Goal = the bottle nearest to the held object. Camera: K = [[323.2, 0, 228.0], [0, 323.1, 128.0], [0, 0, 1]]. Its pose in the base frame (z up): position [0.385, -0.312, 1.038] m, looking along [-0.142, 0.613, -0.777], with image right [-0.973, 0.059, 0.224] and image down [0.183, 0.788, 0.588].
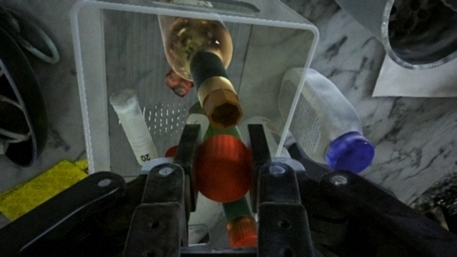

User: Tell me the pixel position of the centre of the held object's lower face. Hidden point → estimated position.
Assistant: (223, 156)

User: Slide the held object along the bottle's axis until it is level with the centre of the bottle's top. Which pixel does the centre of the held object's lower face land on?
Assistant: (212, 121)

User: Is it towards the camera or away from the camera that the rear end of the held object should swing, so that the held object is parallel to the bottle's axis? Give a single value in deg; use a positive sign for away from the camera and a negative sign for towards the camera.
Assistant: 13

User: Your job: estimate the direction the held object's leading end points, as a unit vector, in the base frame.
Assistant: [-0.19, 0.19, -0.96]

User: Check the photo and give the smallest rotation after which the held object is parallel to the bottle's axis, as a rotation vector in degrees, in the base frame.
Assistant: [-11, -11, 0]

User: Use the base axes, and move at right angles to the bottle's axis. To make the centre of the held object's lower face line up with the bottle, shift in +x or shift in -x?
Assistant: -x

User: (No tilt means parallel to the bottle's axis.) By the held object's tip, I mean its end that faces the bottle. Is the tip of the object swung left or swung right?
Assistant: It's swung right.

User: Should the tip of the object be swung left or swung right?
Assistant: It should be swung left.

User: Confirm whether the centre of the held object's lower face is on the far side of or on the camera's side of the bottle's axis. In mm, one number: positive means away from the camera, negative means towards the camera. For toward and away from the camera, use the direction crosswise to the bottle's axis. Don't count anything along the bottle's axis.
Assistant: 0.5

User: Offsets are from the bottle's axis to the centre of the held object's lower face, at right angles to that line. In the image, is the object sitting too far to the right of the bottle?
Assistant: No
